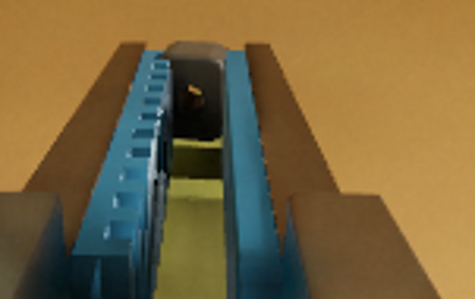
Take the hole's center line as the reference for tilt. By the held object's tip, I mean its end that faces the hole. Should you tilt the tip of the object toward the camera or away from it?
away

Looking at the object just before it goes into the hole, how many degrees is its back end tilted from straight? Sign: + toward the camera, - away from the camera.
-13°

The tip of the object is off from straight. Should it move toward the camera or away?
away

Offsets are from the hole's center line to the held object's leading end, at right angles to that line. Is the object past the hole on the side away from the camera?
No

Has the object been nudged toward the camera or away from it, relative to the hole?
Toward it

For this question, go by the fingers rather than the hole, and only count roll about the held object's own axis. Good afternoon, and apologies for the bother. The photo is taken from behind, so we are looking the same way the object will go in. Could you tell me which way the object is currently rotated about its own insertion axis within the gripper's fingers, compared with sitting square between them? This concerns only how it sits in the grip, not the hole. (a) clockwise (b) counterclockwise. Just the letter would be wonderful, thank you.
a

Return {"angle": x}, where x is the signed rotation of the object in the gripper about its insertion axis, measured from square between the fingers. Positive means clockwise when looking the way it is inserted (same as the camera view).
{"angle": 8}
